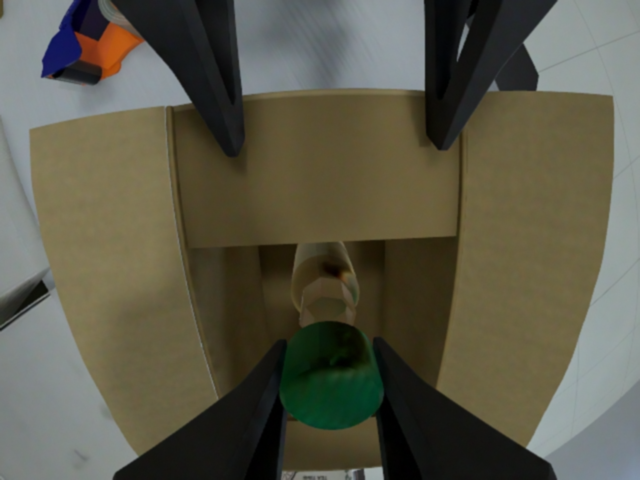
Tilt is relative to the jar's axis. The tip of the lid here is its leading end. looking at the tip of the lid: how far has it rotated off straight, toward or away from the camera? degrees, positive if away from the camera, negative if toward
+3°
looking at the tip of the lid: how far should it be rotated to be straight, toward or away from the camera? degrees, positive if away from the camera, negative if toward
-3°
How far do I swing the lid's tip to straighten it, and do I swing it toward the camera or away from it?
3°, toward the camera
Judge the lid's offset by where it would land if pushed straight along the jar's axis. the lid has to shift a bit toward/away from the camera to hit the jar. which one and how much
away, 3 mm
